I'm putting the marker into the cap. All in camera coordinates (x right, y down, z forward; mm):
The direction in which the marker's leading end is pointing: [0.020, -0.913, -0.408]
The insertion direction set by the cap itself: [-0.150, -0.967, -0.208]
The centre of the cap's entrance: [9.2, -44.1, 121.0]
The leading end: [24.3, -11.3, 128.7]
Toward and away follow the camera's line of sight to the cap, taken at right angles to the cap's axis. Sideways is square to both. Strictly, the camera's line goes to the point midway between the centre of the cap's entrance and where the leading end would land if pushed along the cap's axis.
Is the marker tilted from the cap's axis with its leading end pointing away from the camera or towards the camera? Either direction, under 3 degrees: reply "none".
towards
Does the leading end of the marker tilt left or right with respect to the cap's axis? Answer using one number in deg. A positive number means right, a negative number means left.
+11
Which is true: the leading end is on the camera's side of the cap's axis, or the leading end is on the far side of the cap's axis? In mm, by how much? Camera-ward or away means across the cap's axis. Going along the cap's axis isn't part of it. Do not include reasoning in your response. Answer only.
1.9 mm to the far side
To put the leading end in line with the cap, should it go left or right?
left
